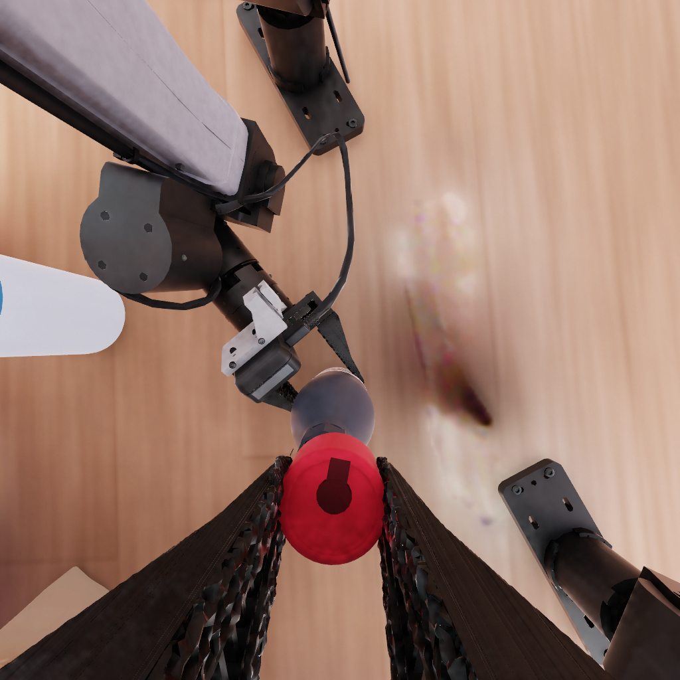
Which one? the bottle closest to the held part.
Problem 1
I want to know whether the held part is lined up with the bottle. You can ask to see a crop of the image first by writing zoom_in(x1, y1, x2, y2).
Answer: zoom_in(260, 370, 460, 570)
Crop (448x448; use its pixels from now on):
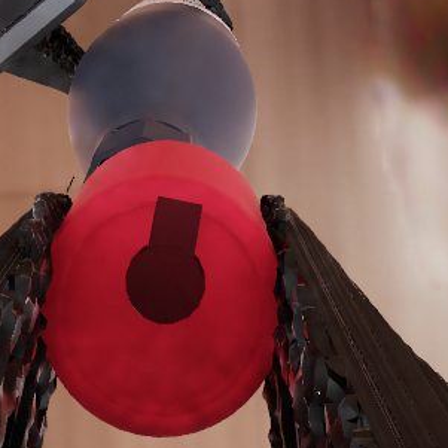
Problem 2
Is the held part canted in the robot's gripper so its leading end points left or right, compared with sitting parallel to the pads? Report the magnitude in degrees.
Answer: 0°
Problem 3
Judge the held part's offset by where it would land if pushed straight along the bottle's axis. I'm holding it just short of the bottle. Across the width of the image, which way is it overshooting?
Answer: To the right.
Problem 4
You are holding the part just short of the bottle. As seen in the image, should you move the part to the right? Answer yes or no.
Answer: No
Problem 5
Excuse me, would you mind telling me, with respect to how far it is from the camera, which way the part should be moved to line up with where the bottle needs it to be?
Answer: Farther from the camera
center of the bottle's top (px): (141,204)
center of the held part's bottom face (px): (166,243)
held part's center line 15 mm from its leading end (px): (162,292)
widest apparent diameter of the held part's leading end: 211 px
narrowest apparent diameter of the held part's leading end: 201 px
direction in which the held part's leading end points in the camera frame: [0.02, 0.08, 1.00]
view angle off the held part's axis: 23°
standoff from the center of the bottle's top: 24.3 mm
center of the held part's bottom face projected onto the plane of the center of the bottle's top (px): (172,185)
